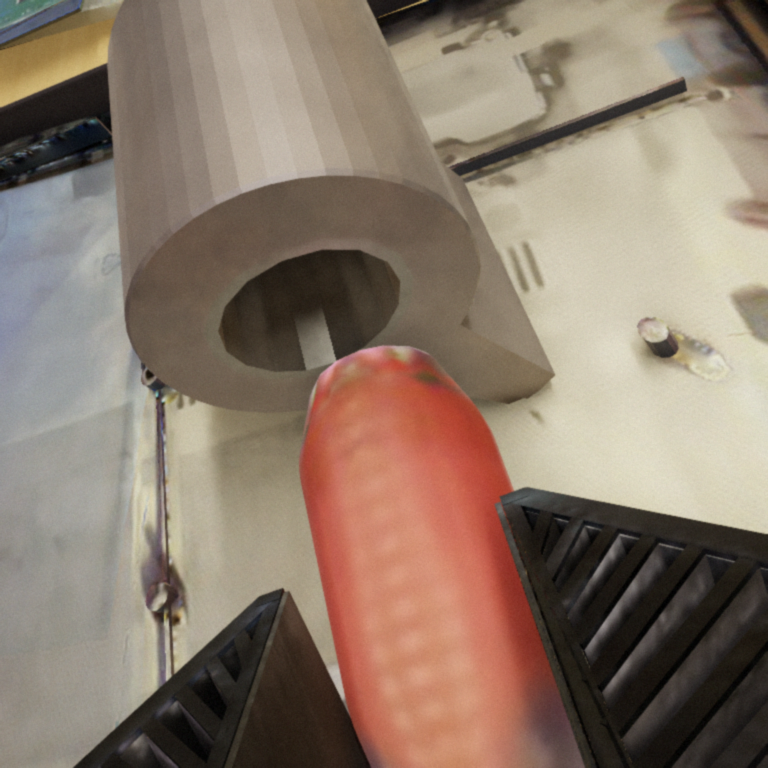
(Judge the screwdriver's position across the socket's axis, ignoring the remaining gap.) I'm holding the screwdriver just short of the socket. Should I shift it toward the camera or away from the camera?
I should shift it away from the camera.
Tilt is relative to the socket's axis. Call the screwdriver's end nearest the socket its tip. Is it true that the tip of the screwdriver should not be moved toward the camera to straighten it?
Yes
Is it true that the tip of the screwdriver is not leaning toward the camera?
No
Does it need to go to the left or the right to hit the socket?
left
